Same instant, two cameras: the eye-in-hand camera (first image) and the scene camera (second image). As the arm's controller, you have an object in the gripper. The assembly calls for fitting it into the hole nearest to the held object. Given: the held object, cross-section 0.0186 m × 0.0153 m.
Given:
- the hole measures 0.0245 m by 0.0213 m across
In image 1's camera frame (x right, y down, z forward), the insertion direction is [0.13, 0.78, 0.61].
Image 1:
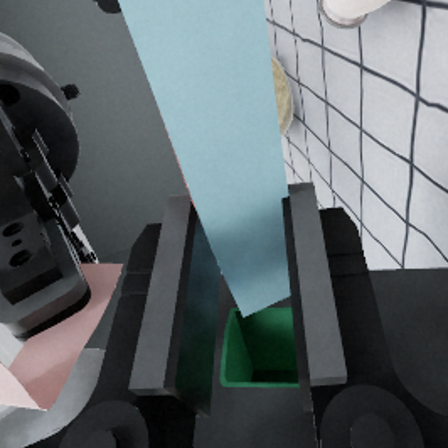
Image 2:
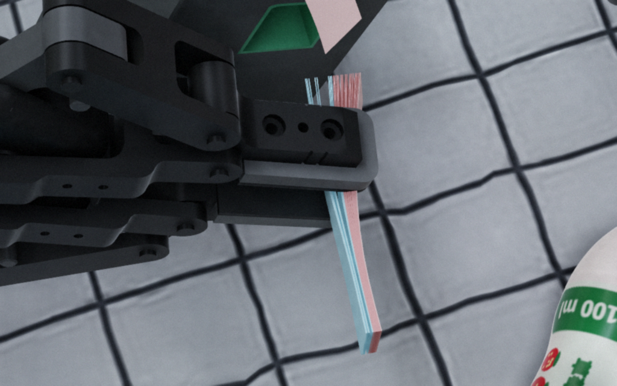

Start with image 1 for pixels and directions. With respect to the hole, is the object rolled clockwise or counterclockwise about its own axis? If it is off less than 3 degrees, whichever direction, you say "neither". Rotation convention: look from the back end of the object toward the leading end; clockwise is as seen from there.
counterclockwise
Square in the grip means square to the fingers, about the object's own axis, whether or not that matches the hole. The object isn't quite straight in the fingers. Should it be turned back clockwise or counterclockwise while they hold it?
It should be turned back clockwise, 22 degrees.
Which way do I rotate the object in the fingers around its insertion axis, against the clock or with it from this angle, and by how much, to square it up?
With the clock, 22°
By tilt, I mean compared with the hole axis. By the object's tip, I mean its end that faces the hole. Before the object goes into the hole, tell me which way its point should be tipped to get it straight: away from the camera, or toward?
Toward
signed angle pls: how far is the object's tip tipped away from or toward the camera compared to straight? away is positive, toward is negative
+9°
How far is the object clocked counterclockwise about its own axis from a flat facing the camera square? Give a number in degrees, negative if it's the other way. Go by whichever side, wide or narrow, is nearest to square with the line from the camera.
11
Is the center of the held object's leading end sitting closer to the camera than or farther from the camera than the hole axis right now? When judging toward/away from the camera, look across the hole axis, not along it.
farther
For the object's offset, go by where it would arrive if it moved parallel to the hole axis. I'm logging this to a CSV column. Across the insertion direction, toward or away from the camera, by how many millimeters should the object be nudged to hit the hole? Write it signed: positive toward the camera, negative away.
6.9
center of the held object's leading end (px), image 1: (261, 279)
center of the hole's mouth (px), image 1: (268, 343)
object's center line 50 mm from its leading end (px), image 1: (227, 135)
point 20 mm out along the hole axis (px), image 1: (258, 302)
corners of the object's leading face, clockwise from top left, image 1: (220, 269), (279, 244), (304, 289), (240, 319)
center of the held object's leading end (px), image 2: (334, 88)
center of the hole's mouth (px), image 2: (292, 27)
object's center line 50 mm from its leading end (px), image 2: (356, 254)
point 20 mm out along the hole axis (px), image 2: (311, 89)
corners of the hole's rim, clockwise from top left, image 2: (273, 5), (342, 2), (309, 48), (242, 51)
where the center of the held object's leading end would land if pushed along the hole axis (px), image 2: (314, 26)
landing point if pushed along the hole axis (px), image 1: (270, 320)
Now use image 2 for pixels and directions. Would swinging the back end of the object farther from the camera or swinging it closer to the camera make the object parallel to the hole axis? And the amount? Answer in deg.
farther, 3 degrees
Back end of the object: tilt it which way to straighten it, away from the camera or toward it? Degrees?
Away from the camera, 3°
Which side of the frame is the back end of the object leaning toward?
Left
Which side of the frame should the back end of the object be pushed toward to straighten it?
Right
